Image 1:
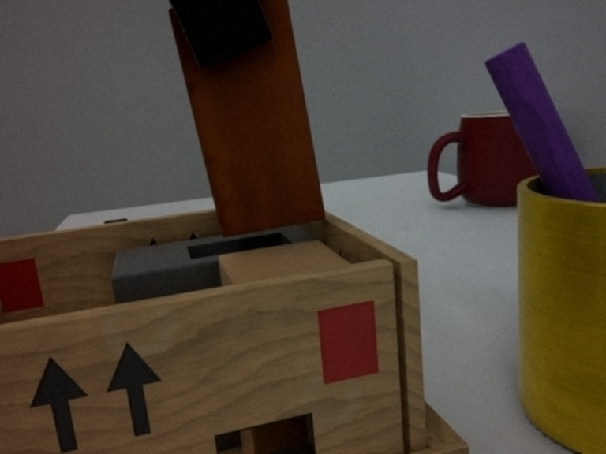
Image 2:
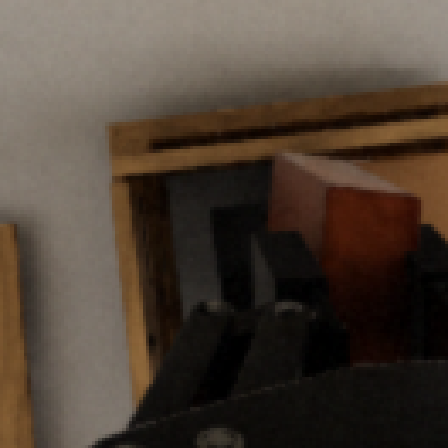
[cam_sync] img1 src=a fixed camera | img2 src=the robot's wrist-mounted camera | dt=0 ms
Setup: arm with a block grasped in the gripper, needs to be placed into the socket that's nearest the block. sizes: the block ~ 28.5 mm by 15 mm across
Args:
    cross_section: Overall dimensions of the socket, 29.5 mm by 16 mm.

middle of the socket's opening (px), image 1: (238, 245)
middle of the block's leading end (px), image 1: (274, 221)
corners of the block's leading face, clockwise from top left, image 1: (226, 222), (322, 204), (326, 219), (221, 239)
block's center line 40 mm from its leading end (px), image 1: (244, 76)
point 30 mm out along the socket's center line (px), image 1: (226, 143)
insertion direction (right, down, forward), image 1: [0.09, 0.97, 0.22]
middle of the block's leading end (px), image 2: (303, 226)
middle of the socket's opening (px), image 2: (257, 277)
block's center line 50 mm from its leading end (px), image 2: (356, 275)
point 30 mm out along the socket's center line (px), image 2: (264, 292)
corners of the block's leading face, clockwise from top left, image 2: (273, 150), (345, 159), (333, 304), (259, 294)
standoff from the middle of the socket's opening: 8 mm
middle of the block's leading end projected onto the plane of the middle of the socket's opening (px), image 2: (300, 224)
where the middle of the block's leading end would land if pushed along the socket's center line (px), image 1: (277, 248)
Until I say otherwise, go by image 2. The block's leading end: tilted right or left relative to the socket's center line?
left
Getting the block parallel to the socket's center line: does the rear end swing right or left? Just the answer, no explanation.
left
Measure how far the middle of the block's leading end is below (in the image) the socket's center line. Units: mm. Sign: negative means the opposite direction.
-11
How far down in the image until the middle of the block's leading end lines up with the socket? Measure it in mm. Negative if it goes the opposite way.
+11
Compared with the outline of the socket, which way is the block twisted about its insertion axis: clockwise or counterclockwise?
It's twisted clockwise.
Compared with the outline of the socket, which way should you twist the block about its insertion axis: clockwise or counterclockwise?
Twist it counterclockwise.
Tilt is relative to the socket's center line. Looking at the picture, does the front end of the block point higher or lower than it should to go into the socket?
higher
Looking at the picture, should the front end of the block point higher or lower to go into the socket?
lower
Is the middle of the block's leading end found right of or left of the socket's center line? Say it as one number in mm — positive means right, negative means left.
+9
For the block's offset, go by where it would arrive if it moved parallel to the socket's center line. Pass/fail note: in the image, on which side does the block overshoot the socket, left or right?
Right
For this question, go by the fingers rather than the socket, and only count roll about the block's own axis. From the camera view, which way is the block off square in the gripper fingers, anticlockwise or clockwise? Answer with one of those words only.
clockwise
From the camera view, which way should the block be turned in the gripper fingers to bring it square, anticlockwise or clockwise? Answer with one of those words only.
anticlockwise
